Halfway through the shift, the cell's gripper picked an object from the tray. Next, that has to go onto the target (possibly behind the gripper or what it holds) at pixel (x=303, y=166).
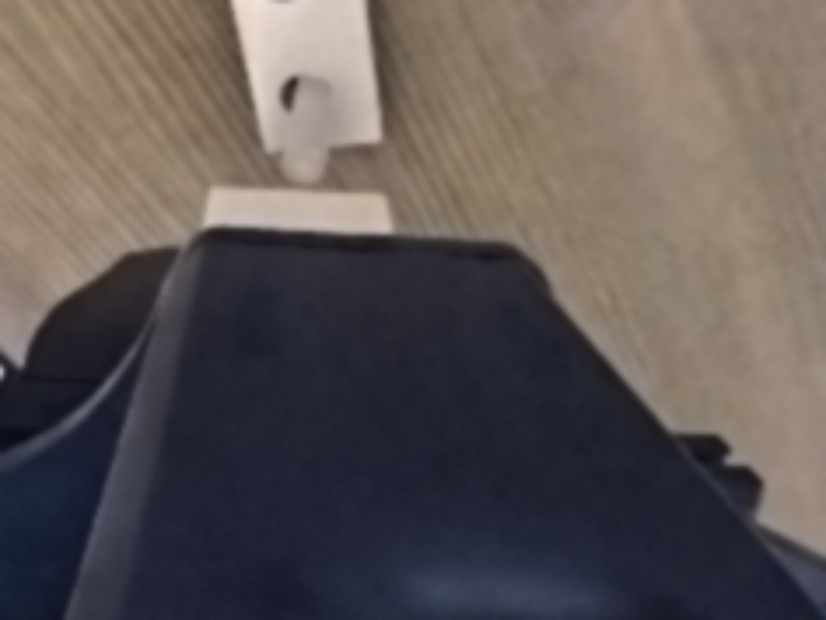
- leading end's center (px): (294, 260)
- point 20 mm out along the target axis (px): (295, 223)
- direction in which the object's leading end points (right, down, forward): [-0.04, -0.47, 0.88]
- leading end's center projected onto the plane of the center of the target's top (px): (305, 177)

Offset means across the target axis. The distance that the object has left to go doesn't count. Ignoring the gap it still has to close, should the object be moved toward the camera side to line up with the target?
Yes

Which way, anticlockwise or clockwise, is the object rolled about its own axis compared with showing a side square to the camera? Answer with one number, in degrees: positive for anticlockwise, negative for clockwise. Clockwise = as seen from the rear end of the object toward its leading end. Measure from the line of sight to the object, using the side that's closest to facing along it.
-4

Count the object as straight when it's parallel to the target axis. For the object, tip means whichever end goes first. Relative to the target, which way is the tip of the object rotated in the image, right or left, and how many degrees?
Left, 6 degrees

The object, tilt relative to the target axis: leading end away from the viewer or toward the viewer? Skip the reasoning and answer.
away
